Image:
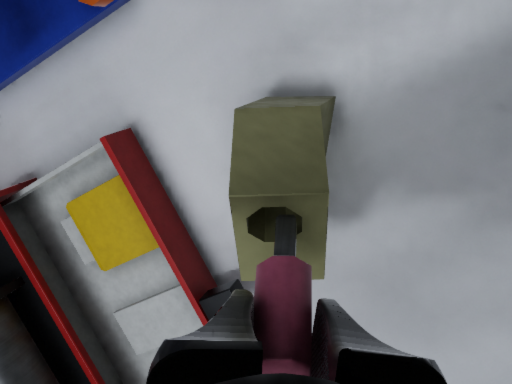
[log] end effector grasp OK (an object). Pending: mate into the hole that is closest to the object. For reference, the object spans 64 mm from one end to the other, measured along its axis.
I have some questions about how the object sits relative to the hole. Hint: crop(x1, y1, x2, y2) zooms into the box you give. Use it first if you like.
crop(140, 114, 410, 384)
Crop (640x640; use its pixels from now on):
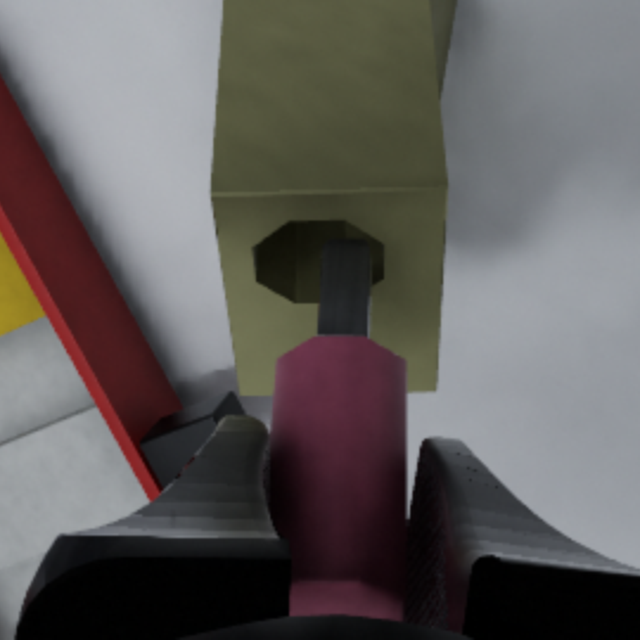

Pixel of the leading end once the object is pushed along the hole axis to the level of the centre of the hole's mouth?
(347, 247)

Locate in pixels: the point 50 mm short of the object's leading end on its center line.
(336, 520)

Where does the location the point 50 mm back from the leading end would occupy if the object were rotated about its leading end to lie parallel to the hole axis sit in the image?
(355, 518)

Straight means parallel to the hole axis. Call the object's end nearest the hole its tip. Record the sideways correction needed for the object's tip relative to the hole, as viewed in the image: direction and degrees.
Left, 3°

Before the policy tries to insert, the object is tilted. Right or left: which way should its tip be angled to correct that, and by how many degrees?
Left, 3 degrees

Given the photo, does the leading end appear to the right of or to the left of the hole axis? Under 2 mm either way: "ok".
Right

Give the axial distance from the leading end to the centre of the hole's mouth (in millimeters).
0.2 mm

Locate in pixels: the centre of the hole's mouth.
(318, 263)

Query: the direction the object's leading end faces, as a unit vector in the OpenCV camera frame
[0.07, -0.75, 0.66]

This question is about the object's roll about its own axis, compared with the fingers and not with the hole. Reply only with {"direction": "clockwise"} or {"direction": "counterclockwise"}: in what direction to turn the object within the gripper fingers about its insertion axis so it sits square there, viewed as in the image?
{"direction": "clockwise"}

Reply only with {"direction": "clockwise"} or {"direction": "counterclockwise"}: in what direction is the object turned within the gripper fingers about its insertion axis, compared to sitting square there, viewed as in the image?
{"direction": "counterclockwise"}

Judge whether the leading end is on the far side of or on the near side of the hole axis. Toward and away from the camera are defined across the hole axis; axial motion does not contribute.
Near side

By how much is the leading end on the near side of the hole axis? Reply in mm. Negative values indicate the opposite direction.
4.1

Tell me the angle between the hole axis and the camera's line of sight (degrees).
51°

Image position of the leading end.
(347, 248)

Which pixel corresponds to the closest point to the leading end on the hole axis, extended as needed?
(318, 264)

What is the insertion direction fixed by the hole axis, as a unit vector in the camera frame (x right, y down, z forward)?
[0.02, -0.73, 0.68]

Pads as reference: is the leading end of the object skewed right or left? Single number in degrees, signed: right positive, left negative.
0
